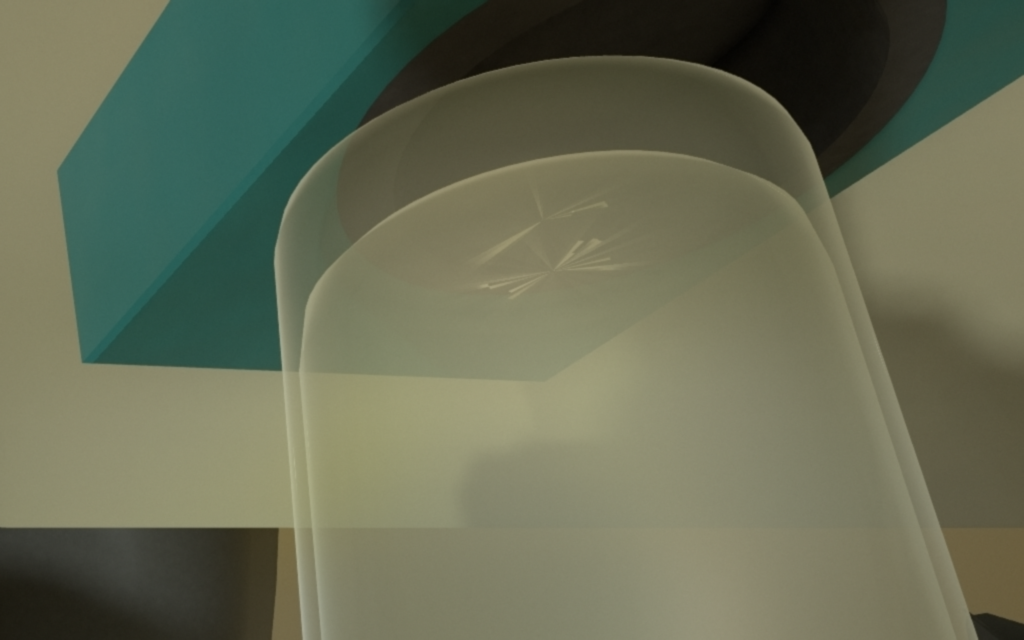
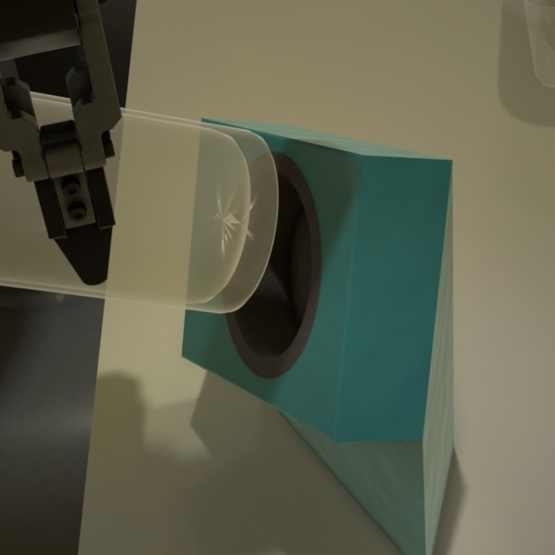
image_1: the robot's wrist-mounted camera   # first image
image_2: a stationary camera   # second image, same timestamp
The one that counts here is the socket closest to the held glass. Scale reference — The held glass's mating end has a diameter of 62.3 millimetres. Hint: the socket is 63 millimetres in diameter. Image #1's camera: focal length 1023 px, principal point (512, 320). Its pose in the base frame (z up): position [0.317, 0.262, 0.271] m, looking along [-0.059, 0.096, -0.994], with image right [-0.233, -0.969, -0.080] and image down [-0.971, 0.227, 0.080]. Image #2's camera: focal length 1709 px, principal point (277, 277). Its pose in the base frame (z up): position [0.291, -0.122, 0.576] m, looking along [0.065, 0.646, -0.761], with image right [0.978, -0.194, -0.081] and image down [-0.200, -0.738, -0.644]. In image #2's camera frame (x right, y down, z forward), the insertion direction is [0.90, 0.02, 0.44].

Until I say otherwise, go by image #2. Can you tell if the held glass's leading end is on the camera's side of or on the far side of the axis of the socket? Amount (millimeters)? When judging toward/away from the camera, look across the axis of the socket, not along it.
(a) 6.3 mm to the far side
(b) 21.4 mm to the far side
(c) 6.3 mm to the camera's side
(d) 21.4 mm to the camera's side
a
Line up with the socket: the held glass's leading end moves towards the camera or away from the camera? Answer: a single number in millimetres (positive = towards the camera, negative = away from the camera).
6.3
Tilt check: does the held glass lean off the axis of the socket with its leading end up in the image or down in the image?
down
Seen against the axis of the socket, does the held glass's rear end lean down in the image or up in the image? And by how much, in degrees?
up, 6°
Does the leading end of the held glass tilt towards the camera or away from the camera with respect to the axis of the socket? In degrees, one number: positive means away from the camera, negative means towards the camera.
-3
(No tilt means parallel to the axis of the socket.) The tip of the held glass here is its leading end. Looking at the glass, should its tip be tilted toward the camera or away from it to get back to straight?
away
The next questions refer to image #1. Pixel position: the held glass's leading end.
(541, 211)
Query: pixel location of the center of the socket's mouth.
(641, 147)
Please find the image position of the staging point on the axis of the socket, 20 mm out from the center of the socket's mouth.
(696, 287)
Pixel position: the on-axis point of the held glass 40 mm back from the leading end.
(608, 545)
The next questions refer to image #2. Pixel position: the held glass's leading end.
(244, 223)
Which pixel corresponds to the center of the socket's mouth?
(268, 265)
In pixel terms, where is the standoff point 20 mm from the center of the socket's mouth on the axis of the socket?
(214, 263)
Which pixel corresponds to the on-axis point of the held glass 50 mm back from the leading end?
(104, 202)
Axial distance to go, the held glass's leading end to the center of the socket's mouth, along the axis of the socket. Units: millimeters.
6.5 mm
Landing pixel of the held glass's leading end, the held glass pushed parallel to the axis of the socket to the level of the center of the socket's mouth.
(261, 224)
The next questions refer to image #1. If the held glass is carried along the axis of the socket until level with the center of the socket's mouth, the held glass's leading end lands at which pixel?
(525, 165)
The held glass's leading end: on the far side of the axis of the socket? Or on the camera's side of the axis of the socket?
camera's side
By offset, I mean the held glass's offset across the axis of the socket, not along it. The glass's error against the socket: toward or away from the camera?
Toward
